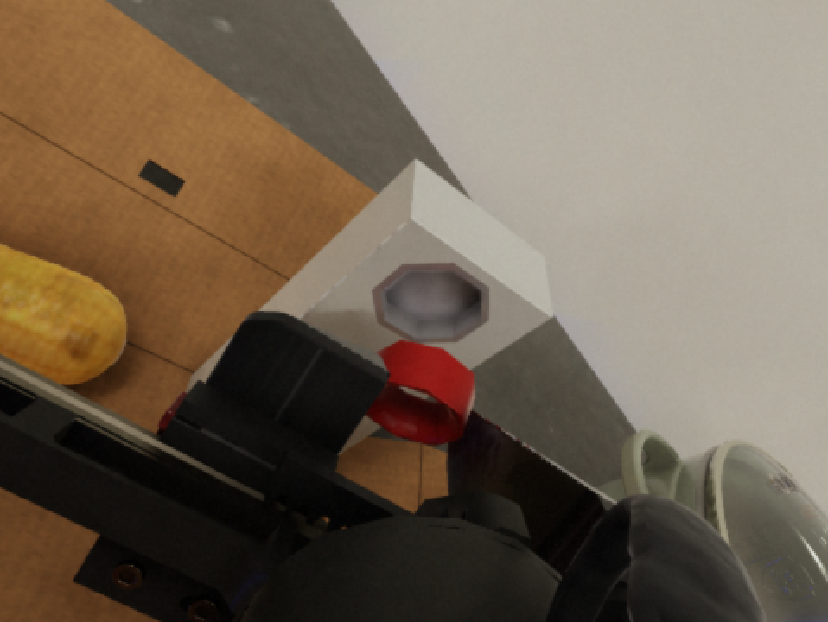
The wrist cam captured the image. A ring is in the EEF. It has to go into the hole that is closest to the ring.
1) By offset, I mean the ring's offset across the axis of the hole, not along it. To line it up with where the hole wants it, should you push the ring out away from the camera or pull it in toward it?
Pull in

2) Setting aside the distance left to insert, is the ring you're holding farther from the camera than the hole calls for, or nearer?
Farther

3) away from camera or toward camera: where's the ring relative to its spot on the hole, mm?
away from camera, 2.4 mm

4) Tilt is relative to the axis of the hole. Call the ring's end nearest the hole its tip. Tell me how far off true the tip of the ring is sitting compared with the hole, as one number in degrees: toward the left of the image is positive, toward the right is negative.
-15.7°

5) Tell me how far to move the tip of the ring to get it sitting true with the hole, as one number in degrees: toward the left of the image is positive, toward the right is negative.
15.7°

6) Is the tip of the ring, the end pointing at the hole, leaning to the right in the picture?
Yes

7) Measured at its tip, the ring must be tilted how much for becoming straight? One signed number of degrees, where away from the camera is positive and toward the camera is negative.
+3.5°

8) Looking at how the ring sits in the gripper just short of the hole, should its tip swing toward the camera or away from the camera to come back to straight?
Its tip should swing 3.5° away from the camera.

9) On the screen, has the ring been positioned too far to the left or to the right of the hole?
It has been positioned too far to the left.

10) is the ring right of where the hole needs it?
no
